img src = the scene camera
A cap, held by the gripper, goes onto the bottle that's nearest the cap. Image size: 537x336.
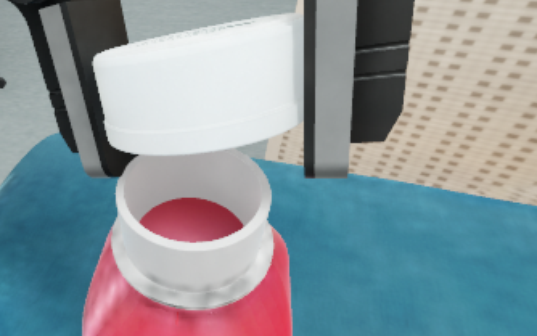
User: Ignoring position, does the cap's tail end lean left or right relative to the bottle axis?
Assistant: left
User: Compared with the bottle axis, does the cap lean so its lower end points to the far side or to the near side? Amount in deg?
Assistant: 20° to the near side
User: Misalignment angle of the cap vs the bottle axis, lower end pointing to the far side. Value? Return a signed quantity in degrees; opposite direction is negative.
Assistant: -20
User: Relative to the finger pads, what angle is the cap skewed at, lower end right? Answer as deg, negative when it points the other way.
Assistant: 0
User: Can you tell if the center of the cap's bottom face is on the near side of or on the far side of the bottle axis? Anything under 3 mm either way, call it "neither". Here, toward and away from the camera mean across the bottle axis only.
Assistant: far side
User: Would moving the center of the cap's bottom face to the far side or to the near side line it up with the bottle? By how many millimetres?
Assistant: 7 mm to the near side
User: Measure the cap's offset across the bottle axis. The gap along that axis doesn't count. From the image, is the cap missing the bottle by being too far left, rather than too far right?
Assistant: No
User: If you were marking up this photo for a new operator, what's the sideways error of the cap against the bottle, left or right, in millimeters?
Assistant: Right, 2 mm
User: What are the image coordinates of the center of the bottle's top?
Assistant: (191, 187)
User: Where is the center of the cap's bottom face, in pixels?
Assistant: (203, 120)
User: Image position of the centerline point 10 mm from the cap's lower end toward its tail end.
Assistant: (197, 71)
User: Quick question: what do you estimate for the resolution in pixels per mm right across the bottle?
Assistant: 4.6
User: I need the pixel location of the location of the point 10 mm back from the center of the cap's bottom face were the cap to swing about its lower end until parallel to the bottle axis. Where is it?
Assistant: (205, 76)
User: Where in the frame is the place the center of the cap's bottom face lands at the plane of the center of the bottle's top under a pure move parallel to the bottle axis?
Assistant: (200, 166)
